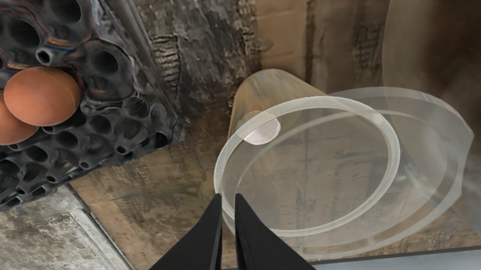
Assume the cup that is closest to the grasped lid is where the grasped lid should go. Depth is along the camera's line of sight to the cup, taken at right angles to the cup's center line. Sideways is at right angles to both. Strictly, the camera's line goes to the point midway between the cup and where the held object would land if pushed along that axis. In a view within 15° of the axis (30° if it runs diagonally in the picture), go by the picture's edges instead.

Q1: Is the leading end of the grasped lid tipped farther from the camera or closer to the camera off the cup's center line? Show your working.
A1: If it were straight, the grasped lid would be seen about 51° from end-on
It's seen about 54° from end-on
Its back end leans 54 - 51 = 3° farther from the camera, so its leading end points closer to the camera
Answer: Closer

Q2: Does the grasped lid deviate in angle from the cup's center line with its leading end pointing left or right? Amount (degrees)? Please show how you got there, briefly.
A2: Leading end at x=332, y=195
10 mm back along its center line: x=340, y=212
If it were straight, that would be at x=340, y=211
The difference has a component of 0.9 px left
At about 2.32 px/mm, that's 0.9 / 2.32 = 0.4 mm
Its back end leans asin(0.4 / 10) = 2° that way, so its leading end points right
Answer: 2° right

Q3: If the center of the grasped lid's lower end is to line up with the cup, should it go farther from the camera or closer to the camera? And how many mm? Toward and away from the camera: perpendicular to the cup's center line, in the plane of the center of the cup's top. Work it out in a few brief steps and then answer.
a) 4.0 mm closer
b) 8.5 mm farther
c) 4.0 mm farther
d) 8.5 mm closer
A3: Leading end at x=332, y=195, cup at x=303, y=183
Gap along the axis ≈ 22.4 mm
Pushed straight on, it lands at x=317, y=167
Its miss has a component of 10.4 px closer to the camera
Scale that way ≈ 1.23 px/mm
Offset = 10.4 / 1.23 = 8.5 mm
Answer: b

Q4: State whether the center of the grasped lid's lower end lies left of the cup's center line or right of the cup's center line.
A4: Right
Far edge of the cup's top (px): x=327, y=231
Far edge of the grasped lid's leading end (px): x=354, y=247
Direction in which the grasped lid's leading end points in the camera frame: [0.01, -0.63, 0.78]
